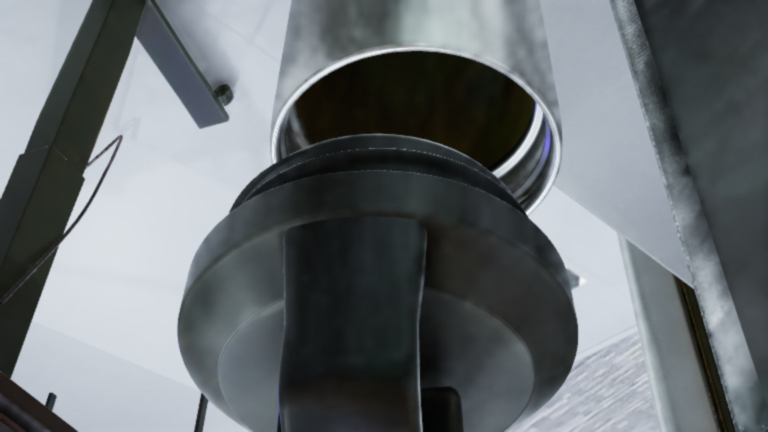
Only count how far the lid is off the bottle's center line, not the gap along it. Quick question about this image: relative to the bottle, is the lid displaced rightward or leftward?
It's displaced leftward.
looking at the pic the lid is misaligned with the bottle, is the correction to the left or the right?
to the right
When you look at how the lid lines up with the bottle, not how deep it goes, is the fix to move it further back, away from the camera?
Yes
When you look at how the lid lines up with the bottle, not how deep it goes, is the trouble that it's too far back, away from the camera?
No
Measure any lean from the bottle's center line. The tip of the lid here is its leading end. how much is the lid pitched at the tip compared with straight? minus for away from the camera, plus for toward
-3.7°
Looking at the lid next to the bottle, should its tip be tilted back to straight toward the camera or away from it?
Its tip should be tilted back toward the camera.
